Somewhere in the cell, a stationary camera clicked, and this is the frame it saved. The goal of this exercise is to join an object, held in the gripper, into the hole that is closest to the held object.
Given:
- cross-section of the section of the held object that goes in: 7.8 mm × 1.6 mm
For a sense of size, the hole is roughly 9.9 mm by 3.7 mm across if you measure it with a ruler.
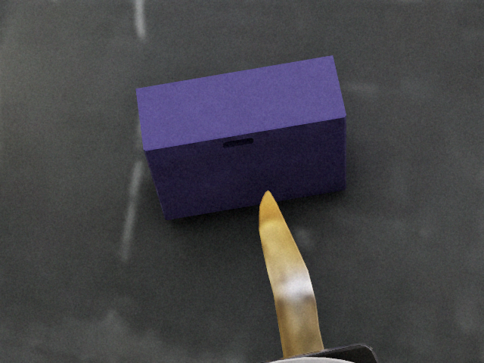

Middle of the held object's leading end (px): (266, 190)
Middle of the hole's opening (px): (238, 142)
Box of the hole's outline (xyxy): [222, 138, 253, 147]
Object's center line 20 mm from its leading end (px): (278, 249)
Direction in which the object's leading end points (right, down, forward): [-0.17, -0.87, 0.46]
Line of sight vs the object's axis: 63.4 degrees
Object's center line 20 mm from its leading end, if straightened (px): (277, 249)
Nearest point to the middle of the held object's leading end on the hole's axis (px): (247, 198)
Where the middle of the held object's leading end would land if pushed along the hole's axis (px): (256, 133)
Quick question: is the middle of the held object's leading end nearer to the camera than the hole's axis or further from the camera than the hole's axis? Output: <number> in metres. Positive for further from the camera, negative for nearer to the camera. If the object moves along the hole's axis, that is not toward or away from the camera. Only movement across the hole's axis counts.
-0.0034
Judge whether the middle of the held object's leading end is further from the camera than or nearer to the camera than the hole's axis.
Nearer
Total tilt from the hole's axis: 1.2 degrees
